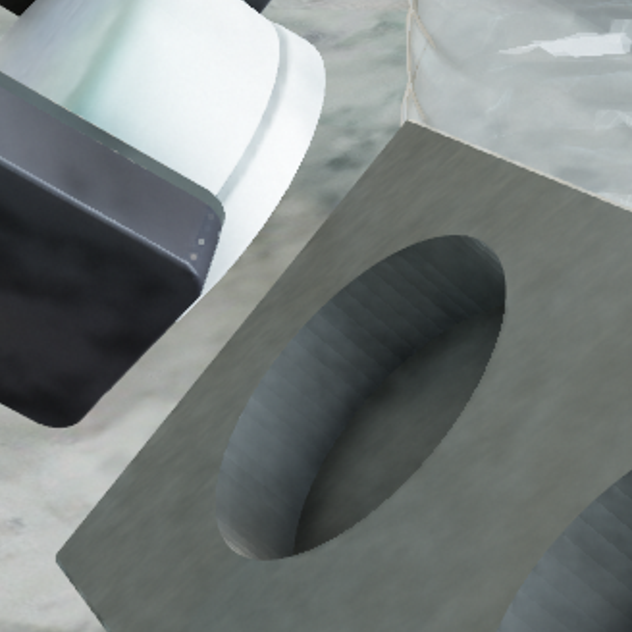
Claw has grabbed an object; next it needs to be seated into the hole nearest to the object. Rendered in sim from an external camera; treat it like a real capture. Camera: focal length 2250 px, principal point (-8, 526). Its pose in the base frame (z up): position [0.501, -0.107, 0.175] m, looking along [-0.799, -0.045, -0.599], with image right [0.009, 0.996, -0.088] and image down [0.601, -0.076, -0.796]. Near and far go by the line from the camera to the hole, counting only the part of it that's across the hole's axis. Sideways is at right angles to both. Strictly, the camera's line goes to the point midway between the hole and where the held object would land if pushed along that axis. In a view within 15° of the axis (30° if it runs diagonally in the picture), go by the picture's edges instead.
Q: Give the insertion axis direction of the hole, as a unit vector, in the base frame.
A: [0.03, 0.69, -0.72]
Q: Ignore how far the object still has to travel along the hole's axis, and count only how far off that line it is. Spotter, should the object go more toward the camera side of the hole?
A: No
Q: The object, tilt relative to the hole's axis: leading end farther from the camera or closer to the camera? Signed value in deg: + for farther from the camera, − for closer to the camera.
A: 0
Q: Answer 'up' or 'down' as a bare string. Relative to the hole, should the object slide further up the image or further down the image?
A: down
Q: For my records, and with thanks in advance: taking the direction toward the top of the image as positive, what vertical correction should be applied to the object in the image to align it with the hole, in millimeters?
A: -3 mm
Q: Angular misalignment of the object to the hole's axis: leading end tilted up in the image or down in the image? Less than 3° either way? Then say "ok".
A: ok
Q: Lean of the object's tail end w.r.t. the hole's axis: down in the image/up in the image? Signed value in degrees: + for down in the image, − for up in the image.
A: 1
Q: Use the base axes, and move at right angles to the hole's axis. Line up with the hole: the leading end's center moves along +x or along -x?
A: -x
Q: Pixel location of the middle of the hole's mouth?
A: (353, 395)
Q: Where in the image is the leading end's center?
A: (179, 207)
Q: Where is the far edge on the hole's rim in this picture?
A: (289, 340)
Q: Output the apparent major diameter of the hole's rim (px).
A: 396
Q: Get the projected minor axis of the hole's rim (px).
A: 180
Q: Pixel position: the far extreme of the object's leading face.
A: (126, 165)
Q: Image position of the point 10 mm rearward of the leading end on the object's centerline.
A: (75, 122)
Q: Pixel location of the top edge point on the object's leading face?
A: (309, 44)
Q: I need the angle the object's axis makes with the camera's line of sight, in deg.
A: 69
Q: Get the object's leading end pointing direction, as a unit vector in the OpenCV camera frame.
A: [0.76, 0.53, 0.38]
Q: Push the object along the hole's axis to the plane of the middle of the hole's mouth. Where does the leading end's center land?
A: (384, 375)
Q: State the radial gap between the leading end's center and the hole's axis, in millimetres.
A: 3
